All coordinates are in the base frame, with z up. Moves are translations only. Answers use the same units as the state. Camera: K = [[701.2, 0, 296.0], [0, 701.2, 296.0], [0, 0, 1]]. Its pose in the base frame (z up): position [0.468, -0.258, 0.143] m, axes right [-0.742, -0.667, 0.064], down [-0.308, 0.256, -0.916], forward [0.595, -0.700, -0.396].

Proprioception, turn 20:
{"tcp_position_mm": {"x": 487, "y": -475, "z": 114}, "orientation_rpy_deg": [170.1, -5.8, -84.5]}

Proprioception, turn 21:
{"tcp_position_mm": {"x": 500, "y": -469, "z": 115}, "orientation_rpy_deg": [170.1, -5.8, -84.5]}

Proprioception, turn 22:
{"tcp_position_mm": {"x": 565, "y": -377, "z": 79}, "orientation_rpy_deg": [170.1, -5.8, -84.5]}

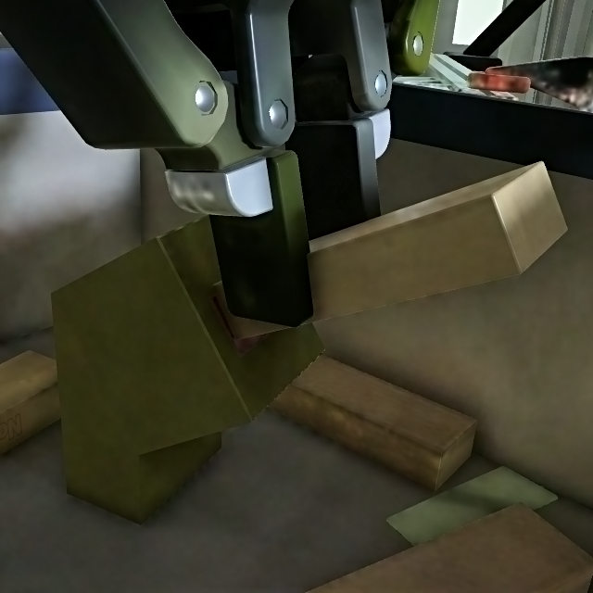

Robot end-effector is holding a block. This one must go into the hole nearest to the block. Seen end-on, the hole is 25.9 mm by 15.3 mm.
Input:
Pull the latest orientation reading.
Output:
[170.1, -5.8, -84.5]
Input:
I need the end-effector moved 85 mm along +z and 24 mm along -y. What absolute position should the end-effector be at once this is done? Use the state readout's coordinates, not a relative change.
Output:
{"x": 565, "y": -401, "z": 164}
